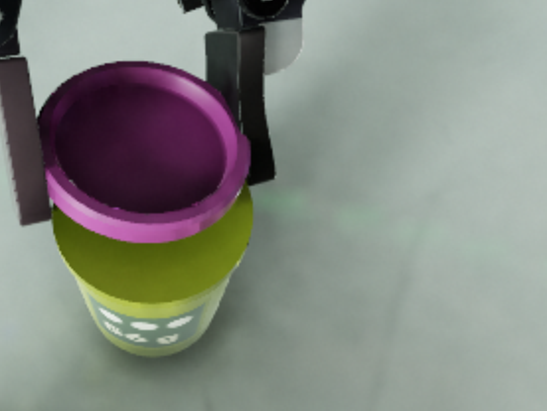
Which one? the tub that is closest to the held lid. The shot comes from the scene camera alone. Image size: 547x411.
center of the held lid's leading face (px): (139, 150)
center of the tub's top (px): (151, 206)
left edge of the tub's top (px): (50, 215)
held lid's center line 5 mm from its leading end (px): (142, 137)
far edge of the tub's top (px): (143, 125)
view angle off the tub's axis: 30°
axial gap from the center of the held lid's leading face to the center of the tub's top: 5.2 mm
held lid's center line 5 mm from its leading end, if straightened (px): (138, 138)
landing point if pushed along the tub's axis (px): (141, 163)
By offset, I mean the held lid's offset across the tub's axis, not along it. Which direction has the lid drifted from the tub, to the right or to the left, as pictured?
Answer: It has drifted to the left.
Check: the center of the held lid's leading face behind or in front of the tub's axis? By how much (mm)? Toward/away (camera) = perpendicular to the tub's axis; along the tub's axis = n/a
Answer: behind, 12.2 mm
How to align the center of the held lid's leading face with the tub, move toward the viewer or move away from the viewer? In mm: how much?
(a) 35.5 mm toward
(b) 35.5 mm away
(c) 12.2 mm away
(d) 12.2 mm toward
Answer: d
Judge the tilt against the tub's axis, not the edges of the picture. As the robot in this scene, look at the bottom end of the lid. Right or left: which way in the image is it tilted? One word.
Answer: left
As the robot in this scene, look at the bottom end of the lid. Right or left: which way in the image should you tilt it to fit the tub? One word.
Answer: right
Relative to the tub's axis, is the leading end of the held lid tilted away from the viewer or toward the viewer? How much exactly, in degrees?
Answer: toward, 2°
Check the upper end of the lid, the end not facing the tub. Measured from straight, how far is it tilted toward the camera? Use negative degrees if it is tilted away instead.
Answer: -2°
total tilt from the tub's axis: 10°
